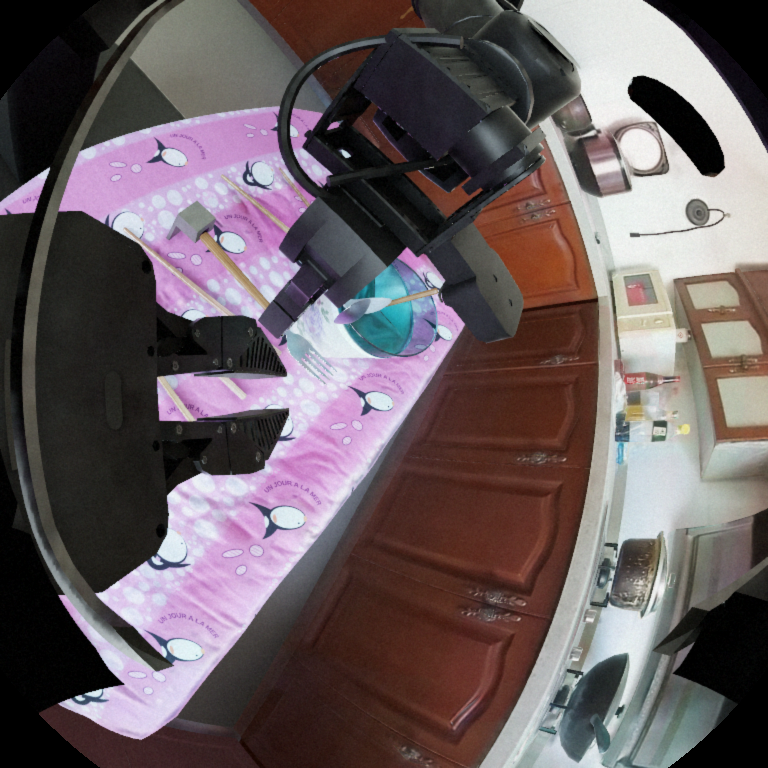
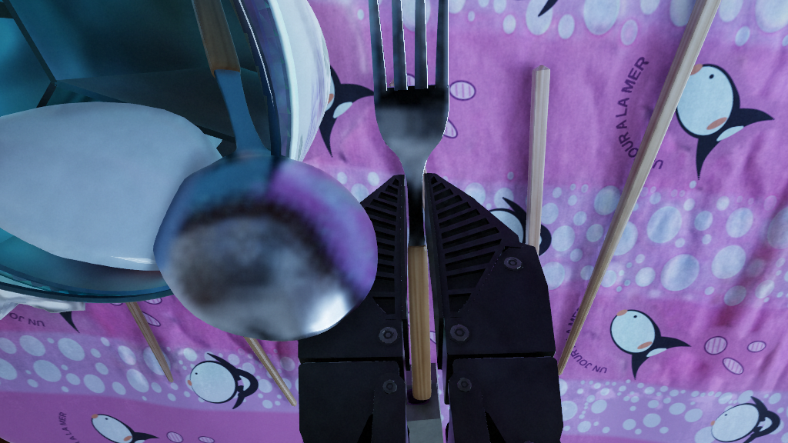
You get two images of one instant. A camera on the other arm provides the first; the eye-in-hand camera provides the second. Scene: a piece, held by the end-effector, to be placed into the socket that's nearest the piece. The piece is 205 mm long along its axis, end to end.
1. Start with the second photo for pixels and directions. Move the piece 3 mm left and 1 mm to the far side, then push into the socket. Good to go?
No. Tilt the piece's rear end 4 degrees left and 5 degrees to the near side, pivoting on its leading end. Then make that move, and guide it straight in.
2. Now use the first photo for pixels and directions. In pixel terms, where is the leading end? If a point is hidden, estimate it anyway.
(202, 234)
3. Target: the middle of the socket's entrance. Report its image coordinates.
(204, 232)
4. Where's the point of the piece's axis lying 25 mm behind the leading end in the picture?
(217, 251)
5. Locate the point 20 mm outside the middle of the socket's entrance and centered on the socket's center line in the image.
(217, 244)
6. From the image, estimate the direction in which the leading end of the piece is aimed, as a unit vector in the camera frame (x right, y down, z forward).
[-0.60, -0.69, -0.41]
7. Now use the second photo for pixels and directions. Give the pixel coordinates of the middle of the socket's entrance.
(417, 396)
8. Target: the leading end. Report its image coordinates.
(422, 396)
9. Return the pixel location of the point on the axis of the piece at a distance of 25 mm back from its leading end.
(421, 368)
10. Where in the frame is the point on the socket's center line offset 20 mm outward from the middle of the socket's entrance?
(413, 377)
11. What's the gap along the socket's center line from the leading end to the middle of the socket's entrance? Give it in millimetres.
1 mm
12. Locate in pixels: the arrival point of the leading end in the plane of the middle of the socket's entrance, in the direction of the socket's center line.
(422, 396)
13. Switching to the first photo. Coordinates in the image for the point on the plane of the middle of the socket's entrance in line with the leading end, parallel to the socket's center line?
(202, 234)
